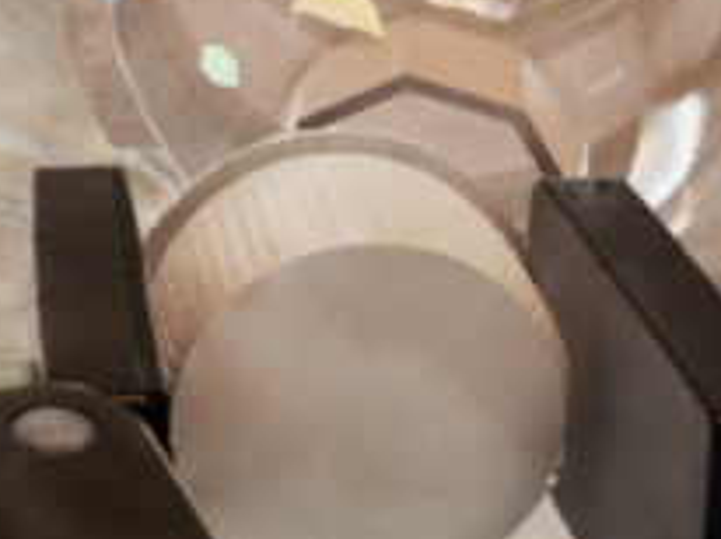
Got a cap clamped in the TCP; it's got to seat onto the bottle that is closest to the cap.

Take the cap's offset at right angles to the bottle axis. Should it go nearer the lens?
Yes

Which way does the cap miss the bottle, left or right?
left

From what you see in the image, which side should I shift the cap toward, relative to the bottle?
The right

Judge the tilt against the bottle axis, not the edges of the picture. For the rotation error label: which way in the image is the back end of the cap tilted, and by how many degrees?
Right, 13°

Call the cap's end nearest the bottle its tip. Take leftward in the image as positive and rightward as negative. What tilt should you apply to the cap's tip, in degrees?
-13°

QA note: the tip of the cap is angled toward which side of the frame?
Left

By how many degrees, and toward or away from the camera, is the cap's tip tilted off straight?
5 degrees, away from the camera.

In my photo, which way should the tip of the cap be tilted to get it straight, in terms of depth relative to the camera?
Toward the camera
